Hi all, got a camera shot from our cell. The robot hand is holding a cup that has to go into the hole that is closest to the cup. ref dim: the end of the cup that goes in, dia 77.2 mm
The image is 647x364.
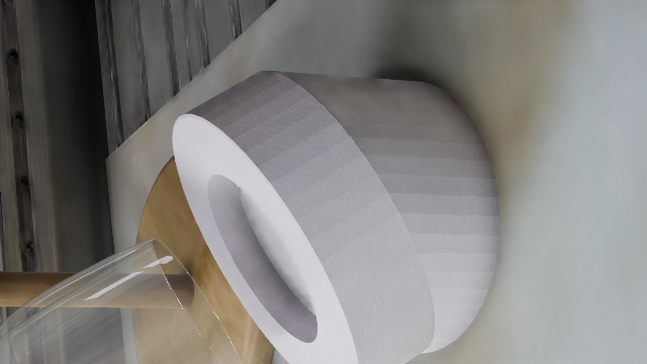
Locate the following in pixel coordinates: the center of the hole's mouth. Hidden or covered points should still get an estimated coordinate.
(261, 259)

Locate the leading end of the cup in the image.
(199, 310)

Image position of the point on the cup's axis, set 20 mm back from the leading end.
(159, 335)

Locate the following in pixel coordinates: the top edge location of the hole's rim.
(211, 176)

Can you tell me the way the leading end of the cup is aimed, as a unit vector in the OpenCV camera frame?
[0.82, -0.52, 0.23]

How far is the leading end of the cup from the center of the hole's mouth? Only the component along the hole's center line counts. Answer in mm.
31.5 mm

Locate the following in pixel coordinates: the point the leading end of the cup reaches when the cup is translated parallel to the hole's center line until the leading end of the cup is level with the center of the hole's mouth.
(260, 272)

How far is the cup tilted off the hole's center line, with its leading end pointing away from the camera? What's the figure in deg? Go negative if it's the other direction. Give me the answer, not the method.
-5

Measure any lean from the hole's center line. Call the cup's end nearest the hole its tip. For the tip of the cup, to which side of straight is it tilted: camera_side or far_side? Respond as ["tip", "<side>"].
["tip", "camera_side"]

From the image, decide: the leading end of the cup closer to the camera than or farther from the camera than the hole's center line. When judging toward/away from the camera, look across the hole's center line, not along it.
Farther

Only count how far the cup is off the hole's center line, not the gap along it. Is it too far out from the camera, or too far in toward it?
Too far out from the camera, 12.4 mm.

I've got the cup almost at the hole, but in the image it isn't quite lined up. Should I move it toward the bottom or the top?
top

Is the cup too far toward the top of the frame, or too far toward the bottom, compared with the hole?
Too far toward the bottom

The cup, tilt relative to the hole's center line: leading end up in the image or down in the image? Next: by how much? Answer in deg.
1 deg up
